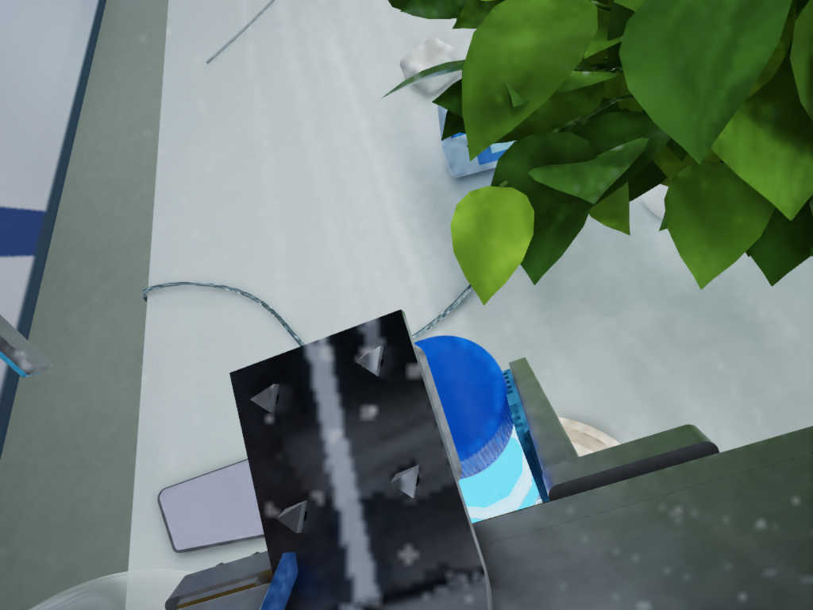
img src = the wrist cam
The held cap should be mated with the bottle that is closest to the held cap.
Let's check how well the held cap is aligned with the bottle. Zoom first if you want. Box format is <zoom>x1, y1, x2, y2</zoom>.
<zoom>340, 350, 580, 590</zoom>
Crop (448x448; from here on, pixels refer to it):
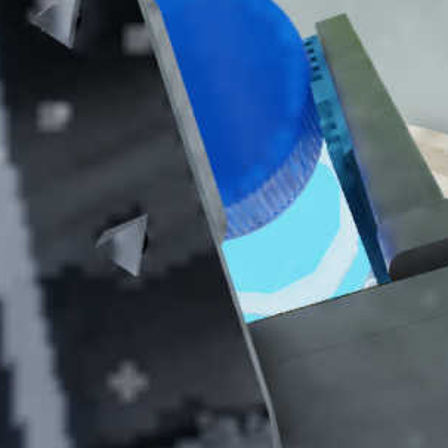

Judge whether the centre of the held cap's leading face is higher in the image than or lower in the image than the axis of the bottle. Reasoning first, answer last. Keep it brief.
Lower end at (209, 124), bottle at (252, 201)
Gap along the axis ≈ 20.9 mm
Pushed straight on, it lands at (235, 159)
Its miss has a component of 43.7 px up in the image
Scale that way ≈ 5.24 px/mm
Offset = 43.7 / 5.24 = 8.3 mm
=> higher
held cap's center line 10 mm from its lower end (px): (195, 105)
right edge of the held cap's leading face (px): (325, 112)
